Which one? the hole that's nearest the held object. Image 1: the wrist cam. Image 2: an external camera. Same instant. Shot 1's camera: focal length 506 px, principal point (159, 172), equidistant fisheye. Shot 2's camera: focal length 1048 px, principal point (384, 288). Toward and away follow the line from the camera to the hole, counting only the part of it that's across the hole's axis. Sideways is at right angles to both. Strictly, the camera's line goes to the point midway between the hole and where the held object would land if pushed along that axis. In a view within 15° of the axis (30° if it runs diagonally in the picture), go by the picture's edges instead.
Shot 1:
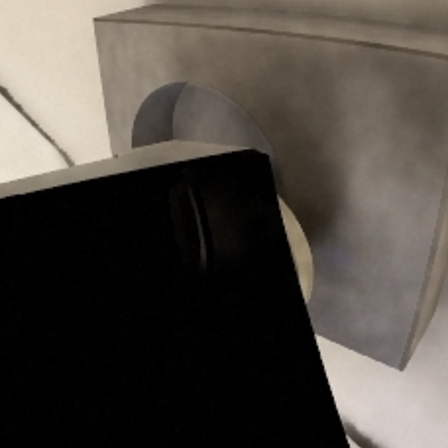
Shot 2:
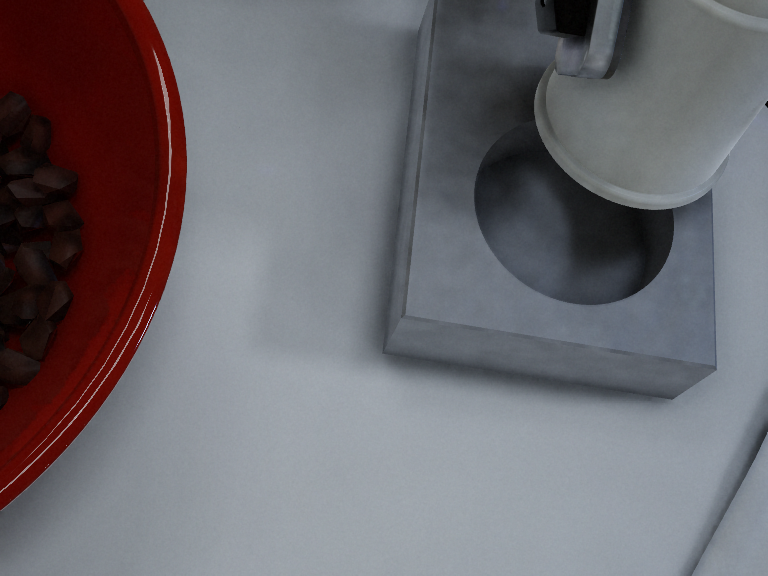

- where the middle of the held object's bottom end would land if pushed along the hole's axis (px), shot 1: (252, 222)
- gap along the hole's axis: 14 mm
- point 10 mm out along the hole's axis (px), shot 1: (172, 193)
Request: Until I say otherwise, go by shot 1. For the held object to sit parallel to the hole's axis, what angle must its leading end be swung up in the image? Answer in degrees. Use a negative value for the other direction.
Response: -5
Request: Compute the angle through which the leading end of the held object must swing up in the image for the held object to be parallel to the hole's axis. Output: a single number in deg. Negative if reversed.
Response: -5
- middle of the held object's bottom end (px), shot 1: (216, 250)
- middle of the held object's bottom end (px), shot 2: (630, 126)
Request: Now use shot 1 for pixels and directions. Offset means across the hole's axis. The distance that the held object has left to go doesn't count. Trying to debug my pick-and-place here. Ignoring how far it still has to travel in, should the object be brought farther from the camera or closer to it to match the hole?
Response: Farther
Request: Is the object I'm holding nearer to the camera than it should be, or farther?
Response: It's nearer than it should be.
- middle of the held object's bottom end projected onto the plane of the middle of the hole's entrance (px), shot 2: (608, 155)
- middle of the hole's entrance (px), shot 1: (200, 177)
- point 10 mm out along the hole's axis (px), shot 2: (590, 187)
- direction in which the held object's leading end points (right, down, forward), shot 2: [-0.19, 0.49, 0.85]
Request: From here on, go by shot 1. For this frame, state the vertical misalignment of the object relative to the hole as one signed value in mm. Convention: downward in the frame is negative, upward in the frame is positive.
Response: -16 mm
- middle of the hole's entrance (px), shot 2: (575, 207)
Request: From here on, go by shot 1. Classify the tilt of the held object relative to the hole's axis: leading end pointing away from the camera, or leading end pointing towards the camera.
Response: away
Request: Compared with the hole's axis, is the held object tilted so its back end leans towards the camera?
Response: yes
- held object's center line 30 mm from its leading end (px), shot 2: (688, 33)
